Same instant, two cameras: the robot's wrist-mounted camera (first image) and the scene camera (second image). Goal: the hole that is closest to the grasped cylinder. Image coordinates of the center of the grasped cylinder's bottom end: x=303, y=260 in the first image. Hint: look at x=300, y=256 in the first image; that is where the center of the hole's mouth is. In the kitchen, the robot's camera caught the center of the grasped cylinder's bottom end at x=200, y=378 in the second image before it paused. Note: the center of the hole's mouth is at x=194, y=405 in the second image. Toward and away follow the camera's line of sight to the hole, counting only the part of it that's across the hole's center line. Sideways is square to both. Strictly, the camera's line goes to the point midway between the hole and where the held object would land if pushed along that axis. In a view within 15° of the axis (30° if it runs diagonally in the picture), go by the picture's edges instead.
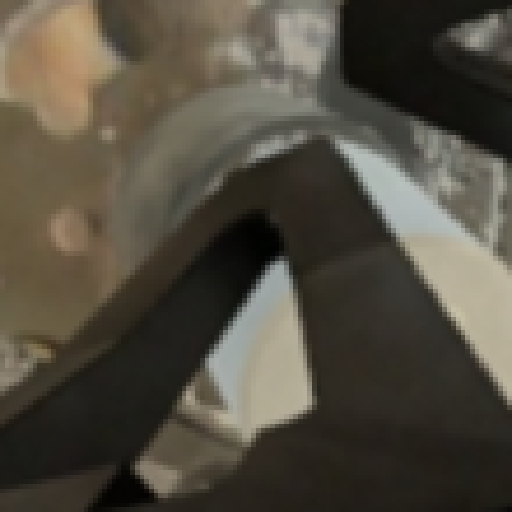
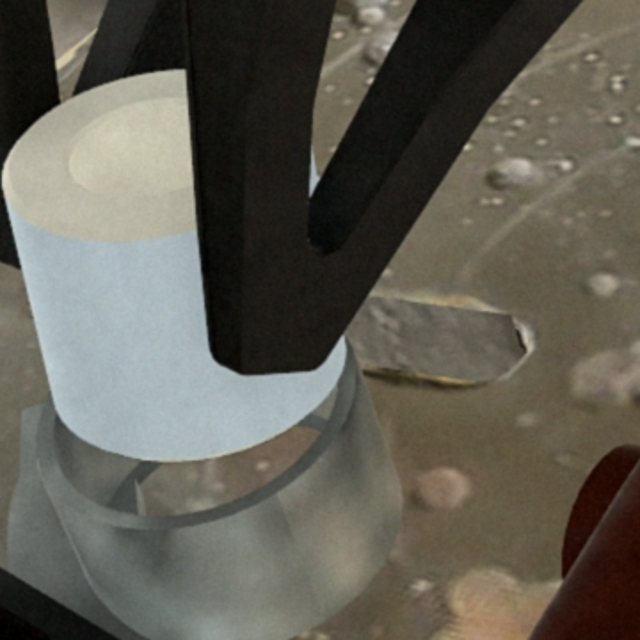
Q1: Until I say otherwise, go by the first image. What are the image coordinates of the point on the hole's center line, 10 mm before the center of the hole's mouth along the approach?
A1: x=334, y=279

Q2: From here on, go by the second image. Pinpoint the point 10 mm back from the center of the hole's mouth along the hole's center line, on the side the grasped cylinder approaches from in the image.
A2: x=170, y=345

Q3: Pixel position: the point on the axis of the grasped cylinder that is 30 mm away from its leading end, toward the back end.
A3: x=156, y=162

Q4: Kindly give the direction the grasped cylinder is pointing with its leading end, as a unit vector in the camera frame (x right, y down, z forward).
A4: [0.17, 0.80, 0.57]

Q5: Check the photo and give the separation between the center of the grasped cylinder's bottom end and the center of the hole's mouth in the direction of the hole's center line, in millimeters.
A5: 5 mm

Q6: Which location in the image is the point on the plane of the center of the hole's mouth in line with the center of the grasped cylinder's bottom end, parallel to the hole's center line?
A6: x=211, y=407

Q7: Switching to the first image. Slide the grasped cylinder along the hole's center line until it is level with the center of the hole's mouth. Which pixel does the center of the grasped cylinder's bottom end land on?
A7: x=287, y=249

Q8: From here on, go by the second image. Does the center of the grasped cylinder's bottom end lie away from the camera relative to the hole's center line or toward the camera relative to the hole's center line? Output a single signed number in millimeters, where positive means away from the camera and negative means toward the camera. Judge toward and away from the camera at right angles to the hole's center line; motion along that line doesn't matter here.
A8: -1

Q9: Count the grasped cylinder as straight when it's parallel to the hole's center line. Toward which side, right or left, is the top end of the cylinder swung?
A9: right

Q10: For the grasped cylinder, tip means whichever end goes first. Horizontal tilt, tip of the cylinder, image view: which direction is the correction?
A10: Right

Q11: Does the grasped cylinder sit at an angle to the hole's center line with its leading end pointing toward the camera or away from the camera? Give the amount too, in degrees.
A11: toward, 6.2°

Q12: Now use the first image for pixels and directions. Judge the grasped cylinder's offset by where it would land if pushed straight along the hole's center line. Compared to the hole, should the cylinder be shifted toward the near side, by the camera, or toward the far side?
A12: Toward the far side, 2 mm.

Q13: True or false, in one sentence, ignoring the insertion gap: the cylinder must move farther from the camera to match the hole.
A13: True, it must move farther from the camera.
